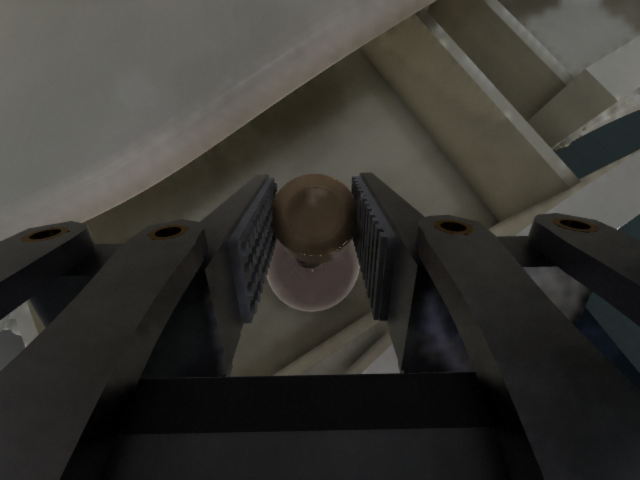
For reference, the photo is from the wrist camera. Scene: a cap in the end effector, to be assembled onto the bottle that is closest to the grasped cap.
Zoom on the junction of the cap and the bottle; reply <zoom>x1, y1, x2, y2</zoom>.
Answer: <zoom>250, 160, 400, 310</zoom>
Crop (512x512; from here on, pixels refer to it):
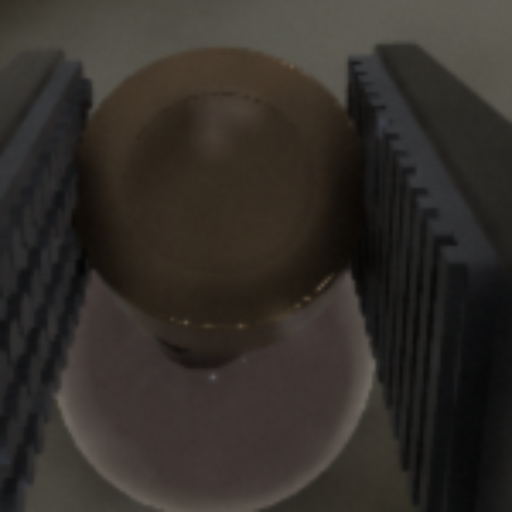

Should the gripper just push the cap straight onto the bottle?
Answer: Not yet. Shift the cap 7.2 mm to the left and 5.9 mm toward the top of the picture. Then guide it straight on.

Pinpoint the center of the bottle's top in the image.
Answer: (194, 286)

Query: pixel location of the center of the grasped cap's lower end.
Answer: (222, 225)

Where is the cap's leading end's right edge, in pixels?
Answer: (354, 225)

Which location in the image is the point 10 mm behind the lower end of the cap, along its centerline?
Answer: (220, 196)

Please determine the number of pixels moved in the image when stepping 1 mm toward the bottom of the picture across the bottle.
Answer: 5.7

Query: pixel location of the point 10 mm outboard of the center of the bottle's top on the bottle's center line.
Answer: (190, 273)

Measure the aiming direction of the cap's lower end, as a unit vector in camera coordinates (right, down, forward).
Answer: [0.00, 0.24, 0.97]

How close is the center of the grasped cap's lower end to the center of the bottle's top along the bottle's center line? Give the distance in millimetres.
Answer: Unclear from nearly end-on: roughly 53 to 71 mm. A side view would help.

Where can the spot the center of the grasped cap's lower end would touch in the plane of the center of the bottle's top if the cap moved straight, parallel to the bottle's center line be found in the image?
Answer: (236, 319)
